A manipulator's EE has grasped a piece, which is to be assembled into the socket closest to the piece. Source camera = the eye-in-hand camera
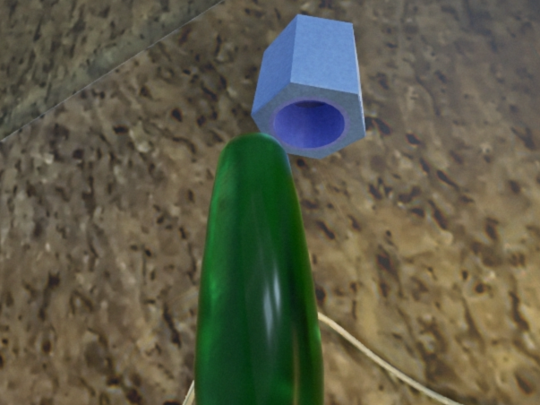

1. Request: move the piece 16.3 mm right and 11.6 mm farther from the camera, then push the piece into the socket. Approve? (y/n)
No. Tilt the piece's tail end 9.8° left, pivoting on its leading end. Then make that move, and slide it straight in.
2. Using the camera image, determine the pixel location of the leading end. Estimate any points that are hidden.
[252, 146]
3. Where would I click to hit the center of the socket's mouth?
[307, 126]
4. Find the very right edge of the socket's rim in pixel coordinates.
[343, 130]
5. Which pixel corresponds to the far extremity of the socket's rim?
[303, 147]
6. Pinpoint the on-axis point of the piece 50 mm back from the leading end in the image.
[258, 370]
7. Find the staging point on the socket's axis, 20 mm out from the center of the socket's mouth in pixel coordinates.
[305, 175]
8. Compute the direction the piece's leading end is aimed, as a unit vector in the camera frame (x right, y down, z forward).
[-0.01, -0.84, 0.55]
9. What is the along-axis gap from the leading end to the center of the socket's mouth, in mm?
19.7 mm
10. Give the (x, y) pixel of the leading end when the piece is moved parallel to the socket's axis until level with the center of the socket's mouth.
[261, 97]
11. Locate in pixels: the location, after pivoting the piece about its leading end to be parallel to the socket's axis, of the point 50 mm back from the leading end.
[210, 365]
